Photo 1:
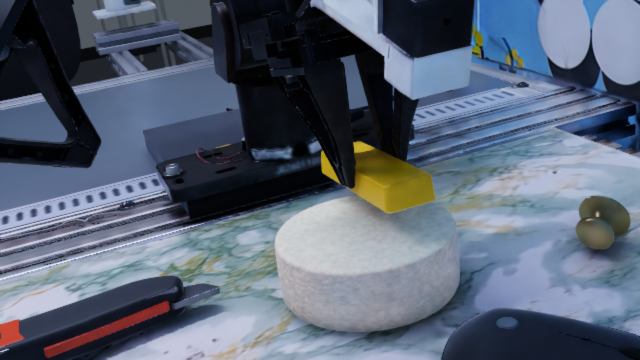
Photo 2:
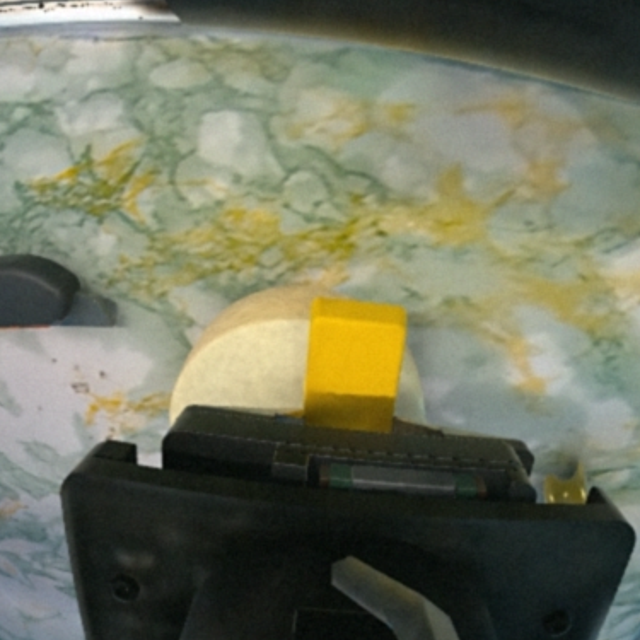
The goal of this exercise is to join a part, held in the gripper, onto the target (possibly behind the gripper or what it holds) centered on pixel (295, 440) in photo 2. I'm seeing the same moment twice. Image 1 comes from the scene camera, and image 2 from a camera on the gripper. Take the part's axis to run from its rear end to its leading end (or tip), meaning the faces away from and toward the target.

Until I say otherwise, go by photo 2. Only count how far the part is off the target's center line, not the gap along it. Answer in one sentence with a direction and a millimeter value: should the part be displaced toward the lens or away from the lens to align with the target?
It should be displaced 19.3 mm away from the lens.
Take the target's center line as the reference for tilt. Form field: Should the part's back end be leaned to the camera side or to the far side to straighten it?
The back end should be leaned 3° to the far side.
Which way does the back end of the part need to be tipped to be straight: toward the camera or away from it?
The back end needs to be tipped away from the camera.
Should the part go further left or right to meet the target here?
left
